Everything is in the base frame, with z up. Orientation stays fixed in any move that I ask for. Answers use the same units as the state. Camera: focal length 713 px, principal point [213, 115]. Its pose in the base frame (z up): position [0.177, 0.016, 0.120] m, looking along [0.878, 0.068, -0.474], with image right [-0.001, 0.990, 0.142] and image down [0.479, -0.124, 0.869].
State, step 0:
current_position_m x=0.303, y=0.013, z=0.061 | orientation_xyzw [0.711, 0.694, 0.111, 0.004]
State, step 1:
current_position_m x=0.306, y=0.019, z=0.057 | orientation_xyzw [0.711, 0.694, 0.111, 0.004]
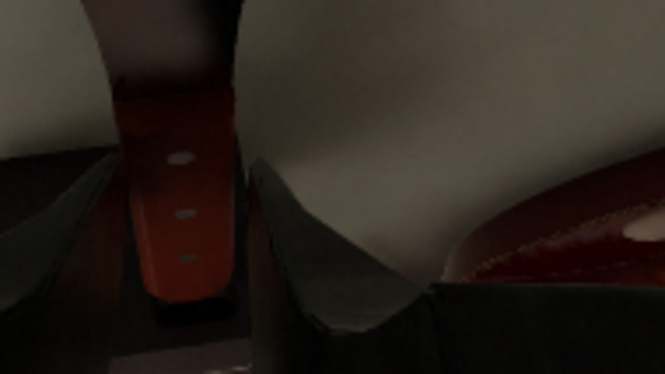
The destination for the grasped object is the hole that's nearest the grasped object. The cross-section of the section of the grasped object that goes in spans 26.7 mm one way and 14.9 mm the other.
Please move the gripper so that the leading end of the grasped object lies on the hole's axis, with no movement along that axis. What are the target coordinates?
x=0.306, y=0.021, z=0.060
